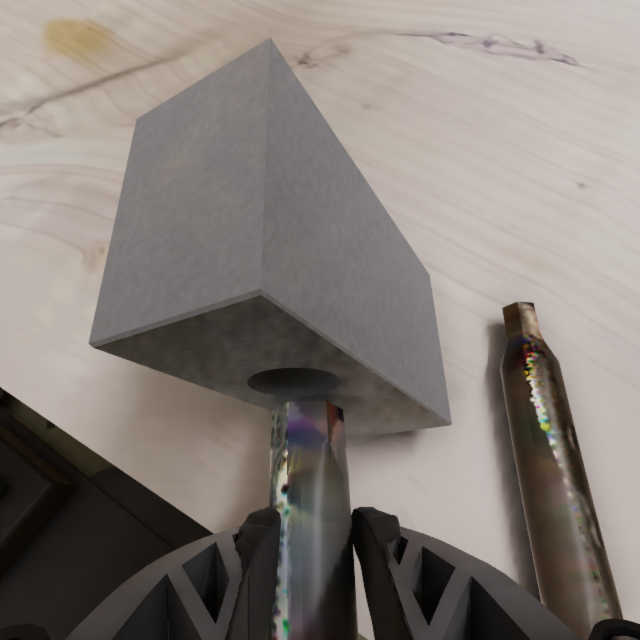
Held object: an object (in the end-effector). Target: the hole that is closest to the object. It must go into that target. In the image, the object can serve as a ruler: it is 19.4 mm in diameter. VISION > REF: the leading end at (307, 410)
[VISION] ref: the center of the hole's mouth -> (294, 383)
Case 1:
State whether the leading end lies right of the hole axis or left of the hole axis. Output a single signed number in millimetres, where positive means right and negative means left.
3

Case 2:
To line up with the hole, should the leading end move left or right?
left

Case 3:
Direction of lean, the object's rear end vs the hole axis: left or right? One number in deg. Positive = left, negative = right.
-0.6

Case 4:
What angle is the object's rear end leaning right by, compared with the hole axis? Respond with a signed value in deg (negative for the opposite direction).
0.6

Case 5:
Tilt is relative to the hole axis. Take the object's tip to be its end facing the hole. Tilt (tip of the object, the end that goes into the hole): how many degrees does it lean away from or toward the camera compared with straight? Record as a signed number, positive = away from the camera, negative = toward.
1.9°

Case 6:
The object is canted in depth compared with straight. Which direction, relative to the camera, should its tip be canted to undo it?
Toward the camera

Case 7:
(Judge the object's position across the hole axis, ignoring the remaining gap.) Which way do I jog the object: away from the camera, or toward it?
toward

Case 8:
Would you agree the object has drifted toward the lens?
No
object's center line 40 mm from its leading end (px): (312, 589)
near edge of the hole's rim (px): (293, 367)
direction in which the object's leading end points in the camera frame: [-0.04, -0.89, 0.46]
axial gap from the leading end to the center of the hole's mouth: 3 mm
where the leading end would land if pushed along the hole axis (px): (307, 400)
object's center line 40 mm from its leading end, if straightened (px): (310, 588)
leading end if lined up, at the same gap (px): (294, 394)
